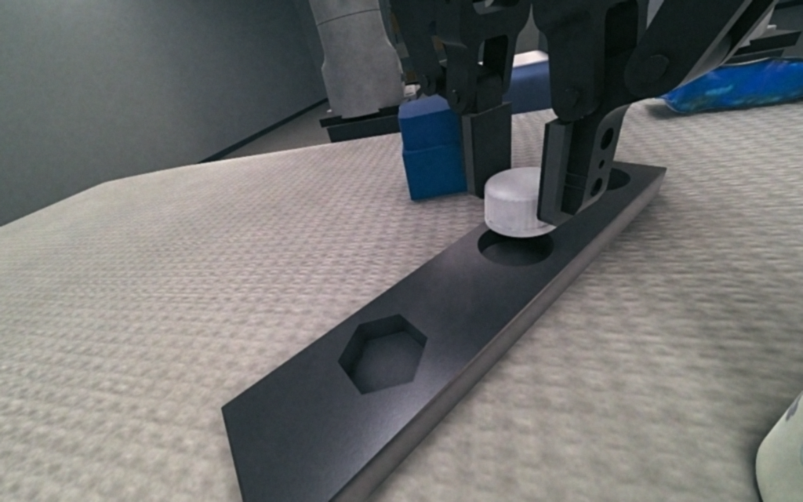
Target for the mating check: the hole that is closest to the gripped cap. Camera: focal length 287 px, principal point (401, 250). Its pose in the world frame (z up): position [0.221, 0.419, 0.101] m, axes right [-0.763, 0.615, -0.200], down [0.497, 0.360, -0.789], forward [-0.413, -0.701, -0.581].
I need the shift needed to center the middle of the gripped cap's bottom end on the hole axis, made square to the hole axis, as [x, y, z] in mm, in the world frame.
[7.2, 1.4, 0.0]

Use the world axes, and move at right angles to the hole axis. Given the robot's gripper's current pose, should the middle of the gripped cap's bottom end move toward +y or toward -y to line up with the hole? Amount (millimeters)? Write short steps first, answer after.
Move to the right ≈ -2.6 mm, along [-0.53, 0.85, 0.00]
Move away from the viewer ≈ -6.9 mm, along [-0.85, -0.53, 0.00]
y: -2.6 × 0.85 + -6.9 × -0.53 = 1.4 mm
Answer: +y, 1.4 mm

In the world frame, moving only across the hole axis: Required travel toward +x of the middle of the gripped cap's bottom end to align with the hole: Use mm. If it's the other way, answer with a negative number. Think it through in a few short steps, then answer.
Move to the right ≈ -2.6 mm, along [-0.53, 0.85, 0.00]
Move away from the viewer ≈ -6.9 mm, along [-0.85, -0.53, 0.00]
x: -2.6 × -0.53 + -6.9 × -0.85 = 7.2 mm
Answer: 7.2

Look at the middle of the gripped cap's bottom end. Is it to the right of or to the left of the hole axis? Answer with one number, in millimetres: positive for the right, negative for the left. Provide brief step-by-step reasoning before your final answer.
Lower end at (521, 217), hole at (514, 243)
Gap along the axis ≈ 9.5 mm
Pushed straight in, it lands at (520, 234)
Its miss has a component of 6.1 px to the right
Scale that way ≈ 2.29 px/mm
Offset = 6.1 / 2.29 = 2.7 mm
Answer: 2.7

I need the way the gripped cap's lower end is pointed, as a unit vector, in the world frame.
[0.00, 0.01, -1.00]

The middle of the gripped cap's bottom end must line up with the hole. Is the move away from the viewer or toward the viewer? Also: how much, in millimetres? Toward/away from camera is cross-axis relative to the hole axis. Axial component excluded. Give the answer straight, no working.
toward, 6.9 mm

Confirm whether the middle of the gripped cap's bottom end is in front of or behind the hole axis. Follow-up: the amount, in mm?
behind, 6.9 mm

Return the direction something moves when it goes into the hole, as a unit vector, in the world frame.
[0.00, 0.00, -1.00]
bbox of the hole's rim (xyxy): [477, 223, 554, 266]
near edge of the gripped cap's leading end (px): (520, 237)
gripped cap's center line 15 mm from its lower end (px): (522, 187)
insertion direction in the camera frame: [0.20, 0.79, 0.58]
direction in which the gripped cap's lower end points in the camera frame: [0.21, 0.79, 0.57]
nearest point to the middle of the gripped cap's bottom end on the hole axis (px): (514, 225)
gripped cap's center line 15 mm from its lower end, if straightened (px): (523, 187)
